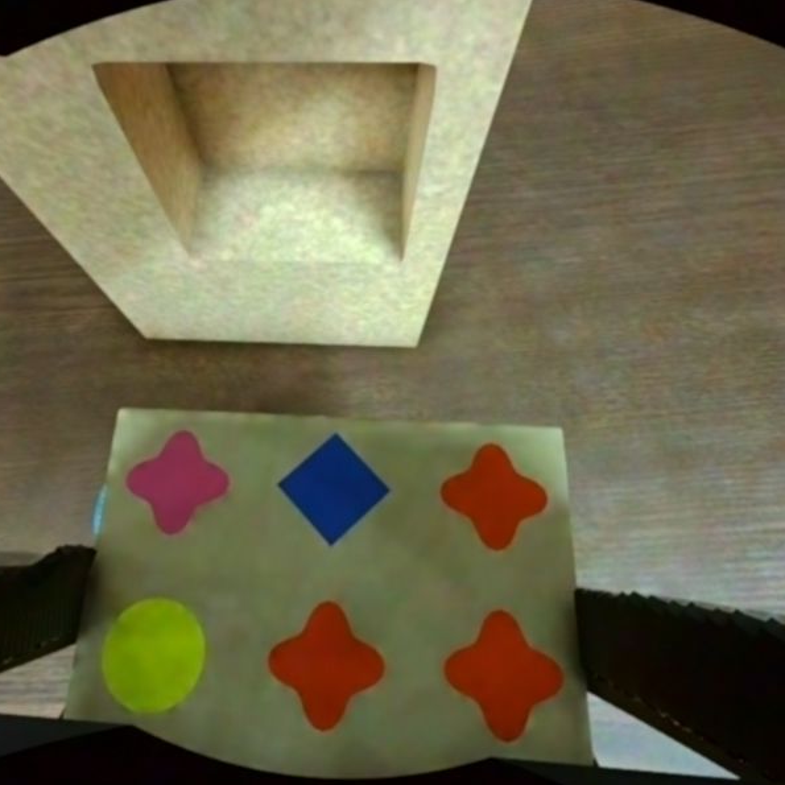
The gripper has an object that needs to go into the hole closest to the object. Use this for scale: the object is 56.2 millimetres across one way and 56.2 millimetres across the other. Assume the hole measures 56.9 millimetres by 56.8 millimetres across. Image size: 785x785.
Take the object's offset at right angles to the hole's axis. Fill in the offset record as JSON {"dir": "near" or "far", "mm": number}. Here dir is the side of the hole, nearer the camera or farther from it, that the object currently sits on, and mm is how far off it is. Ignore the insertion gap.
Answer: {"dir": "near", "mm": 2.0}
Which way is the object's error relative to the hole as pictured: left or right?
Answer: Right
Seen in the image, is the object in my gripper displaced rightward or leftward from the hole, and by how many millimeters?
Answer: Rightward, 14.2 mm
